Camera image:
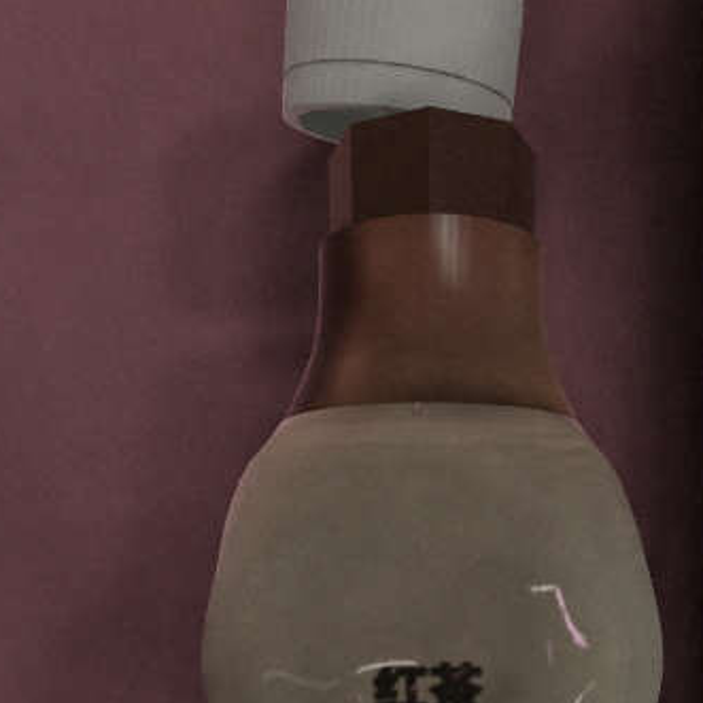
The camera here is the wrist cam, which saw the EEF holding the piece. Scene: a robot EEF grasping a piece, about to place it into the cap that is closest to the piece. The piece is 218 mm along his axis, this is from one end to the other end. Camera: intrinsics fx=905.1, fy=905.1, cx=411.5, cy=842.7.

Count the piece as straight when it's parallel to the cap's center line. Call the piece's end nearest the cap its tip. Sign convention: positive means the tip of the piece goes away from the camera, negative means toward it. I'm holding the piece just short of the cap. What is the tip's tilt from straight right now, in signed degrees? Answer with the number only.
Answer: 12

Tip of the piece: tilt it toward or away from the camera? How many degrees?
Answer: Toward, 12°

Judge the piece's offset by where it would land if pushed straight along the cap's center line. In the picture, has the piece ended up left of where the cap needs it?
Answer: No

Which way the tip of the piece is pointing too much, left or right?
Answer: It points too much to the left.

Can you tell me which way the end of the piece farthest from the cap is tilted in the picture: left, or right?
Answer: Right

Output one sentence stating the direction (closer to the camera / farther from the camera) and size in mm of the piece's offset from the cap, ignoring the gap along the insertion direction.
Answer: The piece is 17.0 mm closer to the camera.
